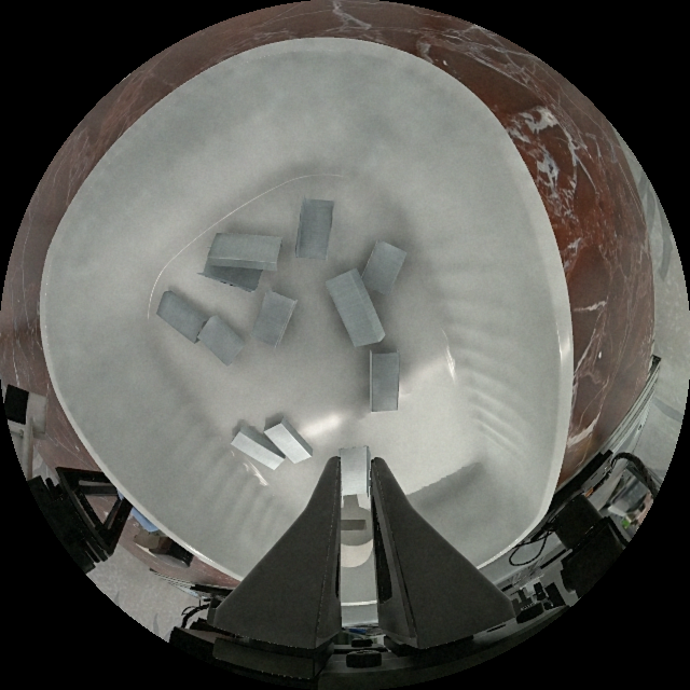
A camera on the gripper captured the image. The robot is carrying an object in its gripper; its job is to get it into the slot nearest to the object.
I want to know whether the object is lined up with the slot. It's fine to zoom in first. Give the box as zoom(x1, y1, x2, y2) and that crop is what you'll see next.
zoom(260, 420, 390, 550)
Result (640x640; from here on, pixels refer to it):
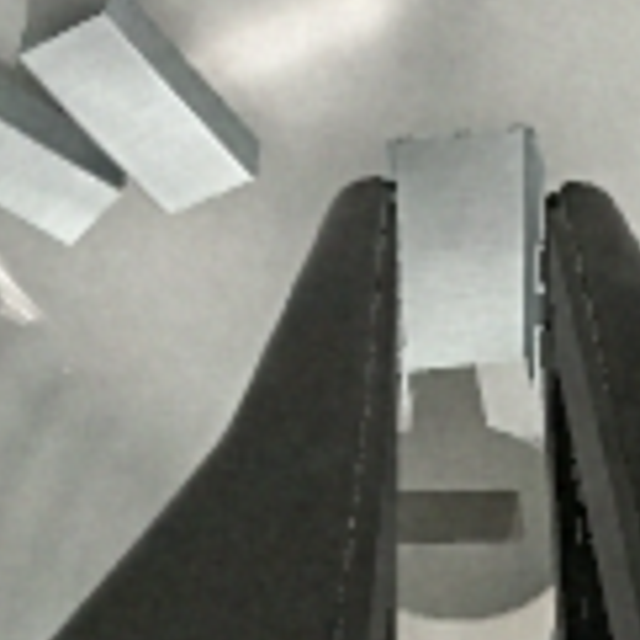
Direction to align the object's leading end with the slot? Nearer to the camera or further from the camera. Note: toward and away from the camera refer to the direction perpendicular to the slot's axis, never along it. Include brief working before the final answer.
Leading end at (468, 383), slot at (456, 516)
Gap along the axis ≈ 15.8 mm
Pushed straight in, it lands at (456, 466)
Its miss has a component of 49.6 px further from the camera
Scale that way ≈ 7.61 px/mm
Offset = 49.6 / 7.61 = 6.5 mm
Answer: nearer
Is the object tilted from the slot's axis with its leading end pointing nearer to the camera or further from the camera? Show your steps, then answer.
If it were straight, the object would be seen about 37° from end-on
It's seen about 42° from end-on
Its rear end leans 42 - 37 = 5° further from the camera, so its leading end points nearer to the camera
Answer: nearer
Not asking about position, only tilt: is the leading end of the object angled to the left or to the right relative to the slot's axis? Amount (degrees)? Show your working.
Leading end at (468, 383)
20 mm back along its center line: (464, 235)
If it were straight, that would be at (485, 249)
The difference has a component of 22.8 px to the left
At about 11.51 px/mm, that's 22.8 / 11.51 = 2.0 mm
Its rear end leans asin(2.0 / 20) = 6° that way, so its leading end points to the right
Answer: 6 degrees right
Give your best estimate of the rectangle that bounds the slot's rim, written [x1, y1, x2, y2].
[388, 489, 525, 543]
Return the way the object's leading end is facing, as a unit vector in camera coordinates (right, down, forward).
[0.04, 0.98, 0.20]
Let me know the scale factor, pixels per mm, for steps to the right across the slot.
9.9
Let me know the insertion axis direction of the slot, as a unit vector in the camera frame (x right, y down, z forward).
[-0.05, 0.96, 0.28]
